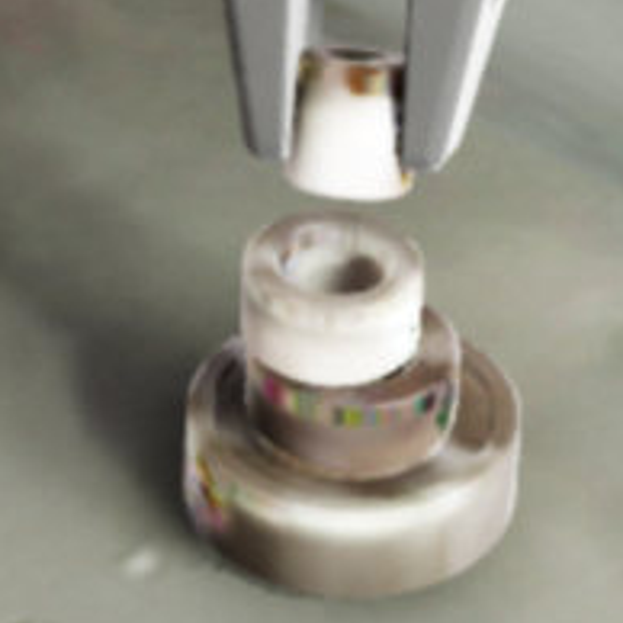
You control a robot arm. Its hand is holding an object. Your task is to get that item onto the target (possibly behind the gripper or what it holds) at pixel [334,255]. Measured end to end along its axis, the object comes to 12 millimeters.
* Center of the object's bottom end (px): (346, 188)
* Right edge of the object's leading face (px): (410, 195)
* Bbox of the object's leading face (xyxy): [283, 175, 409, 202]
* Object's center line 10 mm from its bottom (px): (357, 78)
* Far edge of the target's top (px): (337, 203)
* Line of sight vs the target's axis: 54°
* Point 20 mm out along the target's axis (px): (344, 70)
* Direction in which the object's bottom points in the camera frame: [-0.11, 0.98, 0.16]
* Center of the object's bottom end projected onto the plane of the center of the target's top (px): (344, 225)
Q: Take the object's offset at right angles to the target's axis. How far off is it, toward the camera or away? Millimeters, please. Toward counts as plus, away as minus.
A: -4.7 mm
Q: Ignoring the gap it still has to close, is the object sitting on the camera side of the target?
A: No
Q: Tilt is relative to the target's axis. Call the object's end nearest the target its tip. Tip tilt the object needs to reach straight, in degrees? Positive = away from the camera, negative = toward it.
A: +25°
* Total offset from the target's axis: 4.7 mm
